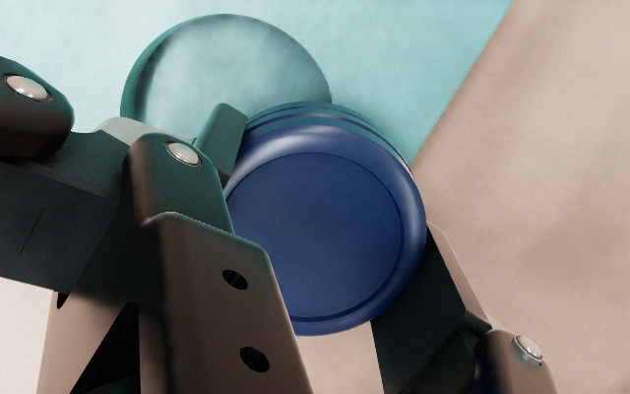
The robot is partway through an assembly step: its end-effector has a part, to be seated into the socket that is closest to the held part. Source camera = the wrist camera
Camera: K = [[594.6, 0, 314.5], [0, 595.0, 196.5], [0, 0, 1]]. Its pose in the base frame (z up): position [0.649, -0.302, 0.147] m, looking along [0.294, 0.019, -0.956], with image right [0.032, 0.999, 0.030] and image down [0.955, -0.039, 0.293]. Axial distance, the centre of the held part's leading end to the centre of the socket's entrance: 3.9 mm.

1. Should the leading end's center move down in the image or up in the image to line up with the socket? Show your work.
Leading end at [308, 201], socket at [228, 126]
Gap along the axis ≈ 3.9 mm
Pushed straight in, it lands at [307, 196]
Its miss has a component of 70.7 px down in the image
Scale that way ≈ 4.39 px/mm
Offset = 70.7 / 4.39 = 16.1 mm
Final answer: Up

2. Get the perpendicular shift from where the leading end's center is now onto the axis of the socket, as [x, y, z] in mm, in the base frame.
[-16.6, -16.6, 0.0]

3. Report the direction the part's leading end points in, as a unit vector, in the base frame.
[-0.09, 0.00, -1.00]

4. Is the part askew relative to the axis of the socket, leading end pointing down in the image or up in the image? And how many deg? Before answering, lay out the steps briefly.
Leading end at [308, 201]
20 mm back along its center line: [310, 242]
If it were straight, that would be at [310, 233]
The difference has a component of 8.8 px down in the image
At about 4.97 px/mm, that's 8.8 / 4.97 = 1.8 mm
Its rear end leans asin(1.8 / 20) = 5° that way, so its leading end points up in the image
Final answer: 5 degrees up

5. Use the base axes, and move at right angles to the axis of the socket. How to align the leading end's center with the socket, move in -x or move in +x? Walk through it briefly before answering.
Move right ≈ -17.1 mm, along [0.03, 1.00, 0.00]
Move down in the image ≈ -16.1 mm, along [1.00, -0.03, 0.00]
x: -17.1 × 0.03 + -16.1 × 1.0 = -16.6 mm
Final answer: -x

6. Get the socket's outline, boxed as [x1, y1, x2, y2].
[120, 13, 336, 227]

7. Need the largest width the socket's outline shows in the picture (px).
219

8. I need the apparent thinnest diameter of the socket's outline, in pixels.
210

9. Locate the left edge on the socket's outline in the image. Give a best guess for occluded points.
[120, 126]

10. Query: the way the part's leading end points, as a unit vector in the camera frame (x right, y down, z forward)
[-0.03, -0.38, 0.93]

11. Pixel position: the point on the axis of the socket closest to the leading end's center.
[226, 129]
